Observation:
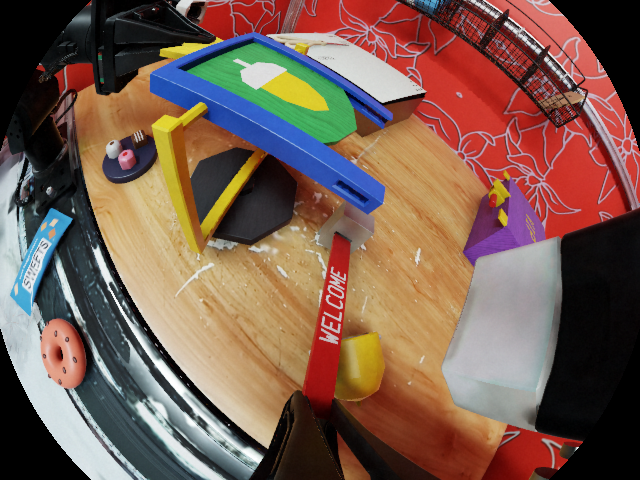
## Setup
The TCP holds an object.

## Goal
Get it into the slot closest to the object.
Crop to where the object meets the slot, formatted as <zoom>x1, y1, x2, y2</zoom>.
<zoom>300, 220, 400, 320</zoom>
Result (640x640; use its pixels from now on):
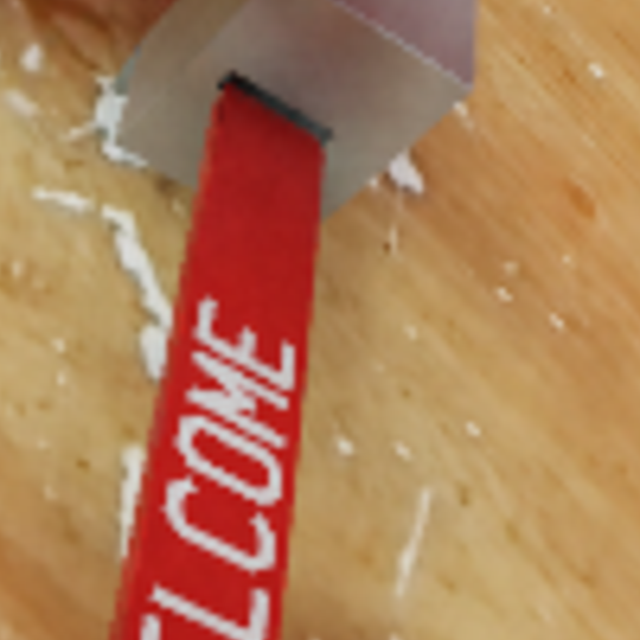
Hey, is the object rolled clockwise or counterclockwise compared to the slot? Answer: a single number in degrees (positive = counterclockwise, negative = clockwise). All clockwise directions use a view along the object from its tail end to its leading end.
1
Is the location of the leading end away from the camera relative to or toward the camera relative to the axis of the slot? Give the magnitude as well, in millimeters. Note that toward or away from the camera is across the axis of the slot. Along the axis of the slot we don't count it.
away, 0.1 mm
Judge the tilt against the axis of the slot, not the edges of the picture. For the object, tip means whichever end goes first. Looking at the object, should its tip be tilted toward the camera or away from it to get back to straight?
toward
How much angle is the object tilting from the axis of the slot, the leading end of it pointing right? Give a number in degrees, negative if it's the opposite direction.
-2
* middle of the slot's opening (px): (276, 110)
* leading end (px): (271, 113)
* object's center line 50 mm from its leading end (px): (238, 355)
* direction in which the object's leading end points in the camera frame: [0.15, -0.58, 0.80]
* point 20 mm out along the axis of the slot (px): (259, 207)
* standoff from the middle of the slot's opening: 0.7 mm
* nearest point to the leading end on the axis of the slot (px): (275, 113)
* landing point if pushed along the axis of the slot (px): (271, 110)
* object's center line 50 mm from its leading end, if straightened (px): (221, 385)
